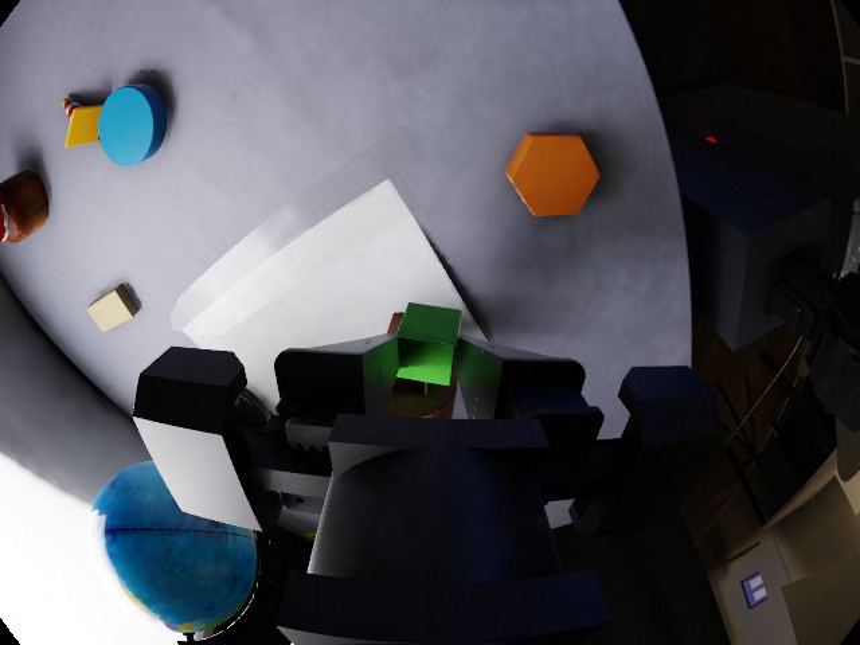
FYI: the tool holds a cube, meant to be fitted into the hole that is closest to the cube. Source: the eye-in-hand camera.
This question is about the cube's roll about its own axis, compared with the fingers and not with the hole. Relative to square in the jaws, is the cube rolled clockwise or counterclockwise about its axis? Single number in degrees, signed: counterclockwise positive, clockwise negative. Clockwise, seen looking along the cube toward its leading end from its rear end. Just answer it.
-10

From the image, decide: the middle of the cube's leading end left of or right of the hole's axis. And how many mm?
14.6 mm right

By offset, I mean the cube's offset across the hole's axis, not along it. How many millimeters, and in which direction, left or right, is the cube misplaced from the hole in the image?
14.6 mm, right

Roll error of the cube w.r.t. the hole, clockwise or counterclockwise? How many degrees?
11 degrees clockwise

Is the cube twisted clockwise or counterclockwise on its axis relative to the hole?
Clockwise

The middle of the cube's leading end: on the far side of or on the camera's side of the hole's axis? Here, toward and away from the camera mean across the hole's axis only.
Camera's side

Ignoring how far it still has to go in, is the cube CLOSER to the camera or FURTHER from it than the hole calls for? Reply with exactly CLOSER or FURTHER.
CLOSER

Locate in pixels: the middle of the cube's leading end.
x=427, y=362

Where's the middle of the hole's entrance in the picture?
x=399, y=373

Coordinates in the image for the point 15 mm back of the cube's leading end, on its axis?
x=429, y=341

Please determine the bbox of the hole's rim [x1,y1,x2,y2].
[369, 354, 426, 394]

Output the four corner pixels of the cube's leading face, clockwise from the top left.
x=407, y=341, x=456, y=349, x=450, y=386, x=395, y=377

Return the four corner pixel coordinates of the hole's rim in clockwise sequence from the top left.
x=375, y=354, x=426, y=356, x=426, y=394, x=369, y=392

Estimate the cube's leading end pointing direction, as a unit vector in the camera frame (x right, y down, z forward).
[-0.05, 0.77, 0.63]

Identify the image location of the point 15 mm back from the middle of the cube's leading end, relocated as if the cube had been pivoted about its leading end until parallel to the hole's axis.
x=429, y=340

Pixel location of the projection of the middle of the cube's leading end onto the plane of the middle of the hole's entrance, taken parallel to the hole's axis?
x=426, y=379

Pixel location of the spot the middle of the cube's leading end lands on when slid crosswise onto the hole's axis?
x=399, y=356
